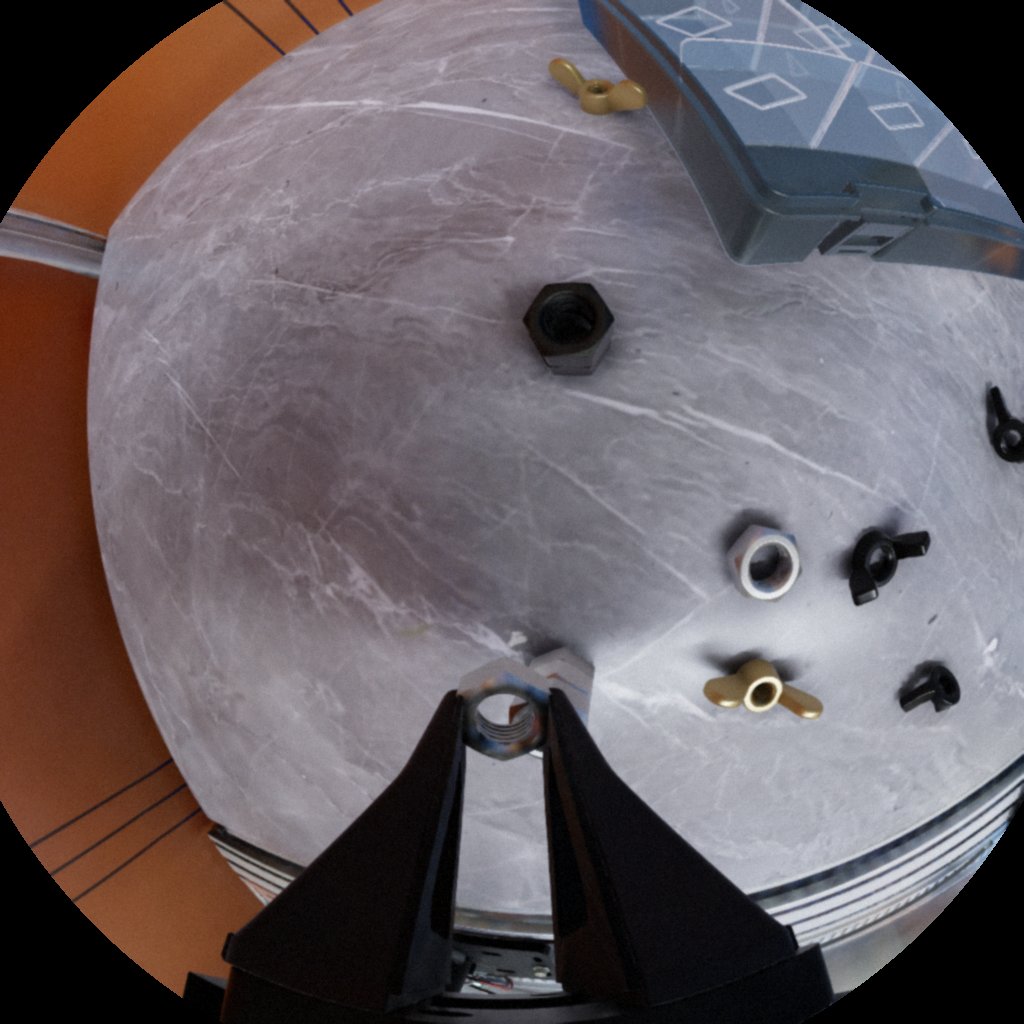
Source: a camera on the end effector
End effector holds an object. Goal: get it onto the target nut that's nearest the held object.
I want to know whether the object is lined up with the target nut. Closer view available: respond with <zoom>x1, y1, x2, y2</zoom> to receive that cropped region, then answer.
<zoom>400, 560, 670, 830</zoom>
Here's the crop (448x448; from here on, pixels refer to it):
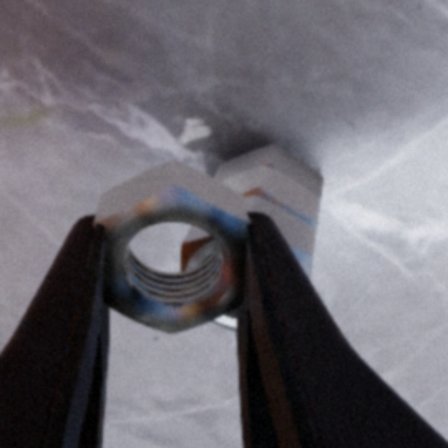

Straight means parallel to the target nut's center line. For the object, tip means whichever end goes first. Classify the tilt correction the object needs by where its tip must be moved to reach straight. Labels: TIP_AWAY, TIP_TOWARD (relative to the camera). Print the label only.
TIP_TOWARD

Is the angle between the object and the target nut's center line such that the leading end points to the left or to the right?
left

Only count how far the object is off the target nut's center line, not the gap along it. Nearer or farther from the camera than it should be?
nearer

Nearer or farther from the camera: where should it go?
farther

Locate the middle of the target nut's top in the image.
(242, 285)

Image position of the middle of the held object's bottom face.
(172, 230)

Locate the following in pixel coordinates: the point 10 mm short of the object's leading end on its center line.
(173, 261)

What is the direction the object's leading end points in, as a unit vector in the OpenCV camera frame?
[-0.03, -0.02, 1.00]

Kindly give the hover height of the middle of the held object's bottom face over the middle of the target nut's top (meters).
0.0088 m

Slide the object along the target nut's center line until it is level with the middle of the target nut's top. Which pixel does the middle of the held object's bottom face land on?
(185, 205)
